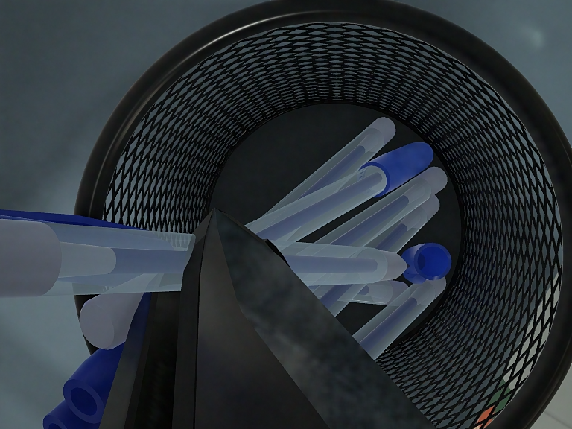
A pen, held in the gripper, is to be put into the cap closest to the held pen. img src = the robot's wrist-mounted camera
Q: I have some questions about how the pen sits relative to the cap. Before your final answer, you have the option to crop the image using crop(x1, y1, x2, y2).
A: crop(320, 210, 460, 350)
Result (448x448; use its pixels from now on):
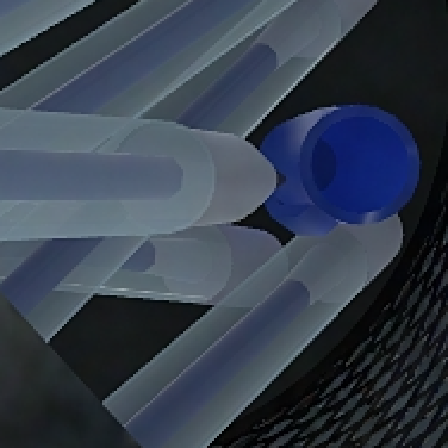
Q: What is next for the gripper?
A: Swing the pen's back end 25 degrees right, pivoting on its leading end. Move the pen 6.3 mm right. Then guide it straight in.
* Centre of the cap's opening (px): (359, 164)
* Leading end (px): (282, 179)
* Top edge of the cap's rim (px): (359, 115)
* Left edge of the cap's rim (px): (310, 164)
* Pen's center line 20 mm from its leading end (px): (189, 177)
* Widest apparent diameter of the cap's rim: 99 px
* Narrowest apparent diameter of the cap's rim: 95 px
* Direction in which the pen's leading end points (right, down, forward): [0.48, 0.07, 0.88]
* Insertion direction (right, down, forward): [0.06, 0.06, 1.00]
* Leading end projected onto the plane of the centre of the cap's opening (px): (278, 178)
